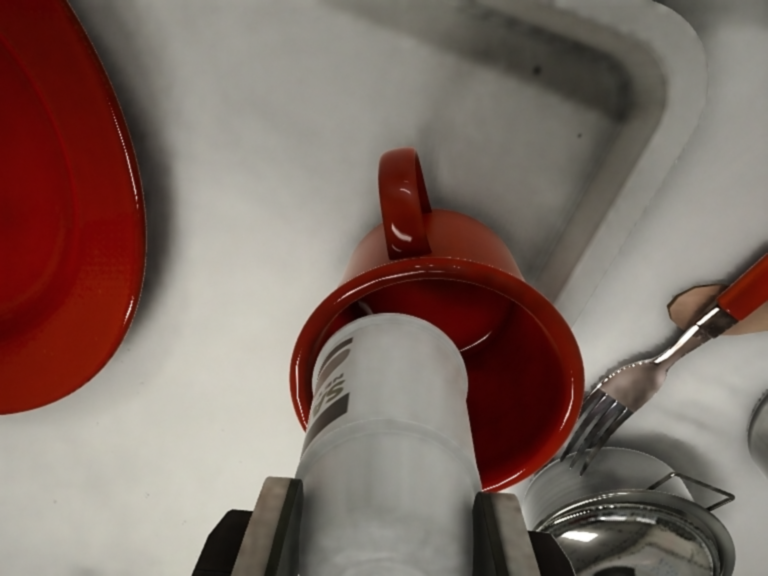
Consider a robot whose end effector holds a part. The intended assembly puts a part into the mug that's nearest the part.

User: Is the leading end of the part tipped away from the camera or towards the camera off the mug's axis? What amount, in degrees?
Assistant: 7° away
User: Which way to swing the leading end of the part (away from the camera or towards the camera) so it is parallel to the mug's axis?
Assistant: Towards
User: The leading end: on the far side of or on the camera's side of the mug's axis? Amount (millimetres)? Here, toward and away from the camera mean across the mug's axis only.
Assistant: 7.7 mm to the camera's side
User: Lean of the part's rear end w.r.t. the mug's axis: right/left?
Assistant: Right
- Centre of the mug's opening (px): [433, 398]
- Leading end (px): [389, 383]
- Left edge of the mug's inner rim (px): [305, 386]
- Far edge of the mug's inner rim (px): [424, 493]
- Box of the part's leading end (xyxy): [314, 312, 466, 448]
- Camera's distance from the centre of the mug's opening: 15.7 cm
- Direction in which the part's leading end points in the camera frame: [0.02, -0.31, 0.95]
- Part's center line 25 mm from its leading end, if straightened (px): [381, 442]
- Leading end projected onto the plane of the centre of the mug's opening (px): [391, 373]
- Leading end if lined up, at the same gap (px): [433, 408]
